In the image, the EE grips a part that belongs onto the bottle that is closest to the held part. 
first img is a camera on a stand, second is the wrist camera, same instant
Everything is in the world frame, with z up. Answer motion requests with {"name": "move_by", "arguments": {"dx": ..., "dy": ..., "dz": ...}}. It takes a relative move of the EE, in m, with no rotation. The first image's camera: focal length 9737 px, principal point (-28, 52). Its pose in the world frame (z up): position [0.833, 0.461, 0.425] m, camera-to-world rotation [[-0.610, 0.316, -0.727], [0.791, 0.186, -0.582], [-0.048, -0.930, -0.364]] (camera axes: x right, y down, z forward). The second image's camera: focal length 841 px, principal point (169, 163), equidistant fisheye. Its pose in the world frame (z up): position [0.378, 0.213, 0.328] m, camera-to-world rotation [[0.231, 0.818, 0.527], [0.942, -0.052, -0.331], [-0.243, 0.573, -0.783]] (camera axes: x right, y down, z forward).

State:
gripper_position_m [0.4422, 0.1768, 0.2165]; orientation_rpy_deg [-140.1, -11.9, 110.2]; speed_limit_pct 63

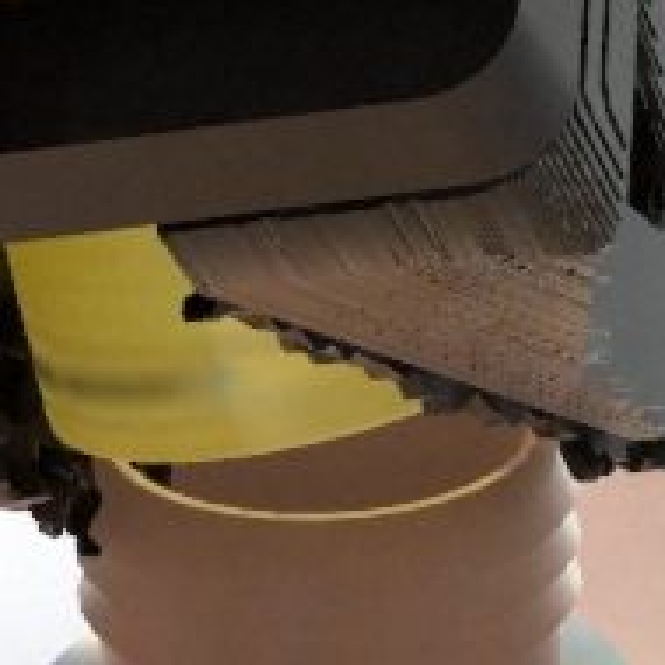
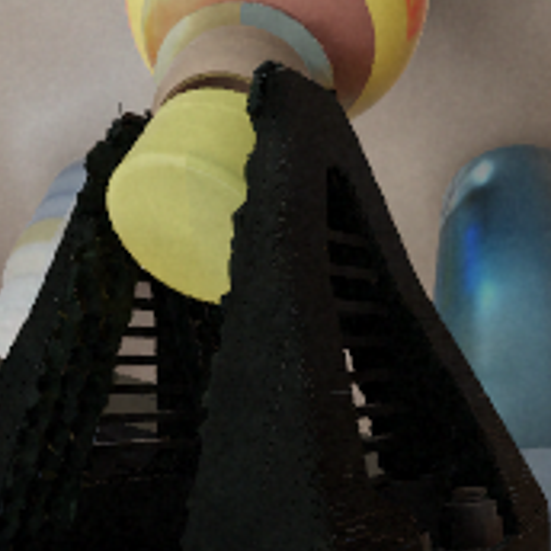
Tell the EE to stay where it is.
{"name": "move_by", "arguments": {"dx": 0.0000, "dy": 0.0000, "dz": 0.0000}}
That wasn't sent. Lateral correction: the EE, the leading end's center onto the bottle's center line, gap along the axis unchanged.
{"name": "move_by", "arguments": {"dx": -0.0025, "dy": -0.0024, "dz": 0.0000}}
